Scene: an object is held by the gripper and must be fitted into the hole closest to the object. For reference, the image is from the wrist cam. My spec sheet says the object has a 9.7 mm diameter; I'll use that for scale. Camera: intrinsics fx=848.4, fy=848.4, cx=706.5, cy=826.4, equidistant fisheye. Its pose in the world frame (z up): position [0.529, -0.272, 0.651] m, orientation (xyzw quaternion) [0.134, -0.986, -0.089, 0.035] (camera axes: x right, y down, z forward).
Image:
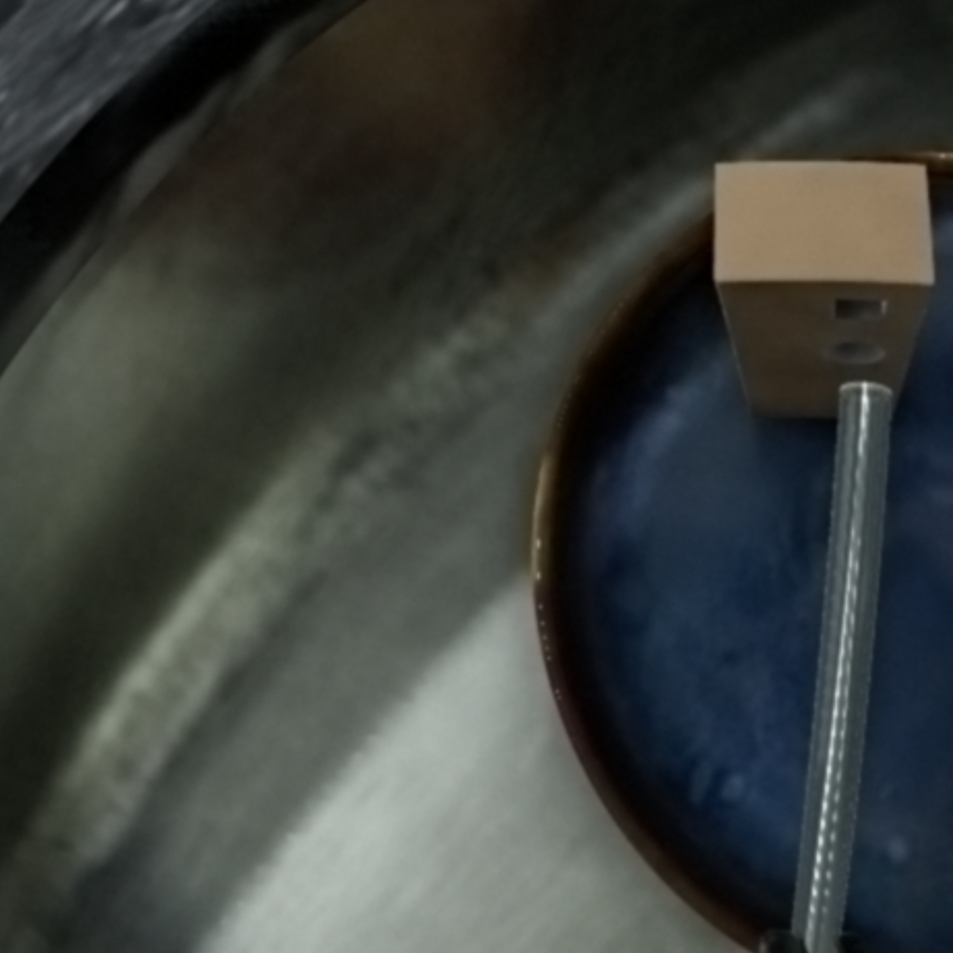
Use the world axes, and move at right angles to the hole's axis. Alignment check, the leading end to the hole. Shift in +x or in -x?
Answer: +x
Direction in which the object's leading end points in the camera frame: [0.08, -0.98, -0.18]

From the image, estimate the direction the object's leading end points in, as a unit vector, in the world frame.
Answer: [0.19, -0.98, 0.00]

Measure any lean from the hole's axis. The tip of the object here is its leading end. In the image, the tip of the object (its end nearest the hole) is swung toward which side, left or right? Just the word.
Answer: right

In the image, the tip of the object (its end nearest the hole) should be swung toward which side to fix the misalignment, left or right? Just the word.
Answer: left
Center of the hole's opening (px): [854, 354]
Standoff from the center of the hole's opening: 7 mm
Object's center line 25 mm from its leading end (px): [857, 513]
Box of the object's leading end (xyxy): [840, 381, 891, 398]

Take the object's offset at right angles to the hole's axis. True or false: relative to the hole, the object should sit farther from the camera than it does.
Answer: False

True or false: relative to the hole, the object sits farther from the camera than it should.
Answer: True
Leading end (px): [866, 390]
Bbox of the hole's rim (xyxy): [824, 343, 885, 364]
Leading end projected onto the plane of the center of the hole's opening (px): [865, 358]
